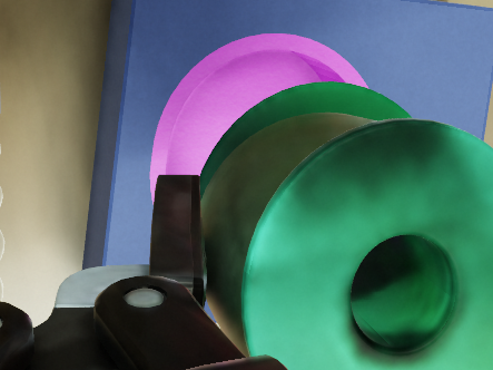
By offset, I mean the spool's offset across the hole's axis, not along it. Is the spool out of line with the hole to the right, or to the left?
left
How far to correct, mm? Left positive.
-8.2 mm
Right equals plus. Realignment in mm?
8.2 mm
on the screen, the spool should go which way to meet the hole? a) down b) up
a
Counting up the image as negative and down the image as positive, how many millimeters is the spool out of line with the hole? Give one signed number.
-1.5 mm
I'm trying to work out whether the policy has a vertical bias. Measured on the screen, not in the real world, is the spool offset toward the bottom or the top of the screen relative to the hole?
Top
